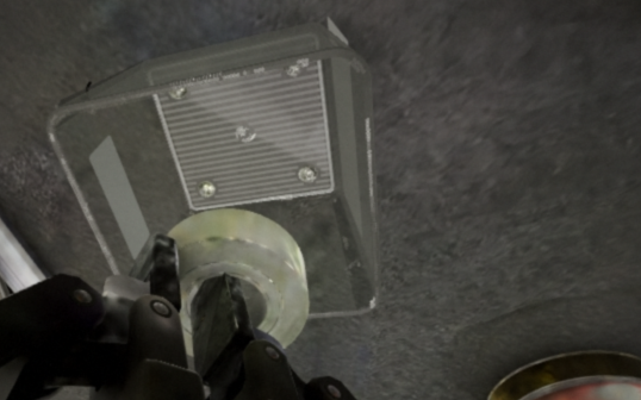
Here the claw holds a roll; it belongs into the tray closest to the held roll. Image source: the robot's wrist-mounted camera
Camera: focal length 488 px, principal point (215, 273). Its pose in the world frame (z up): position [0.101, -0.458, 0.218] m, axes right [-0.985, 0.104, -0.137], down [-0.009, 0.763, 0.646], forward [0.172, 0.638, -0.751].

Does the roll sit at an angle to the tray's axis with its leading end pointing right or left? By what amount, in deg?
3 degrees left
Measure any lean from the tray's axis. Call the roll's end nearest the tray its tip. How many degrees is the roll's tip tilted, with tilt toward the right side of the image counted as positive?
-3°
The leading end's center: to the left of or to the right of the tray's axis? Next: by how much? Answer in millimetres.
4 mm right
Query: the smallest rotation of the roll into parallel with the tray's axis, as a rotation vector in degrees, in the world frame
[-4, 4, 0]
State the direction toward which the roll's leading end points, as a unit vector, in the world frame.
[0.07, 0.07, -0.99]
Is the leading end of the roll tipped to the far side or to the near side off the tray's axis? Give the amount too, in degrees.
5 degrees to the far side
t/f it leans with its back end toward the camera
true
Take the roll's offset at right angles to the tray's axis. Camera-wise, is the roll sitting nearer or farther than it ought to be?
farther
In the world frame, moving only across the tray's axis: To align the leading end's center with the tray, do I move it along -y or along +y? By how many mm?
16 mm -y
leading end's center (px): (228, 273)
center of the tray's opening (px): (227, 222)
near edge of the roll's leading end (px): (241, 207)
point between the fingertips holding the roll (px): (181, 274)
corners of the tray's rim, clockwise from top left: (46, 117), (360, 51), (376, 309), (146, 327)
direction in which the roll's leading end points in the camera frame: [0.08, -0.59, 0.81]
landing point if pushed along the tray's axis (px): (231, 259)
